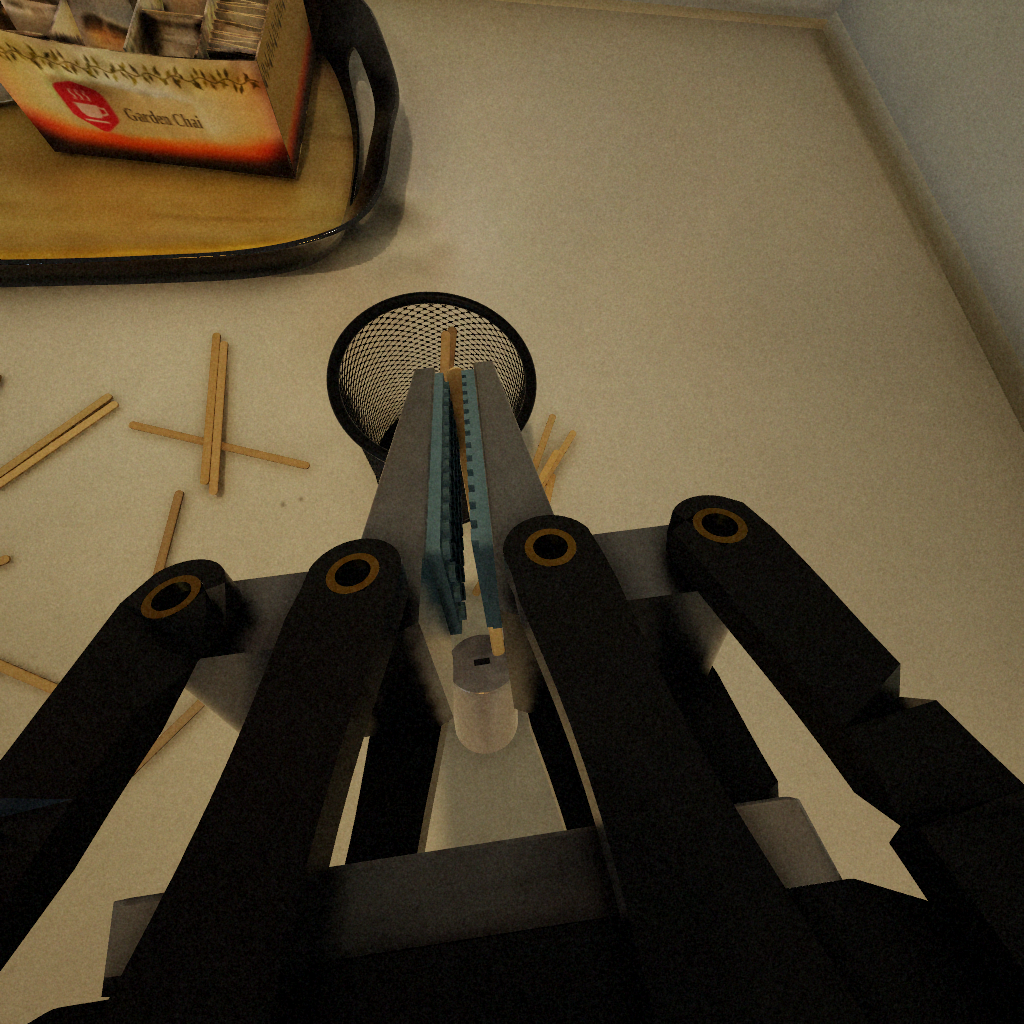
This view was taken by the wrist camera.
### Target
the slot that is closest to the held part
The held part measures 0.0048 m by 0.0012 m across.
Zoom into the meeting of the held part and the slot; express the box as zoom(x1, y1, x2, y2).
zoom(450, 610, 550, 710)
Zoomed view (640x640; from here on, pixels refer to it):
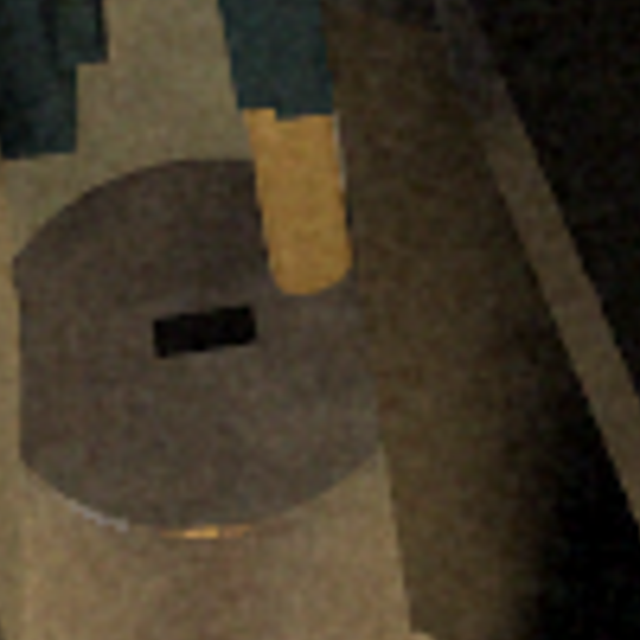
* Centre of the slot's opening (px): (204, 330)
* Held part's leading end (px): (314, 284)
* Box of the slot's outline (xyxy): [150, 303, 259, 359]
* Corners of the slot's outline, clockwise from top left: (150, 319), (252, 303), (259, 342), (156, 359)
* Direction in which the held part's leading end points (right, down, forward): [0.08, 0.82, 0.56]
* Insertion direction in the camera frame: [0.01, 0.84, 0.55]
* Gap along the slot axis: 12 mm
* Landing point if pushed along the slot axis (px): (319, 414)
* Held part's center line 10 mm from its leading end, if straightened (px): (309, 172)
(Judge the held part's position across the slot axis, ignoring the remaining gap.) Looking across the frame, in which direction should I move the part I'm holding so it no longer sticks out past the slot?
To the left.
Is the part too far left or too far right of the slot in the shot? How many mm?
Right, 7 mm
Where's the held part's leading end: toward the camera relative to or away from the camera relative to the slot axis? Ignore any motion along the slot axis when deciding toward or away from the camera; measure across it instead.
Toward
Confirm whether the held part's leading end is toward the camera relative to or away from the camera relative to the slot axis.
Toward
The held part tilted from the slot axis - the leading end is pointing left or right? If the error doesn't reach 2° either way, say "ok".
Right
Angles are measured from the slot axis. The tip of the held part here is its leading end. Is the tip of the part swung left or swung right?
It's swung right.
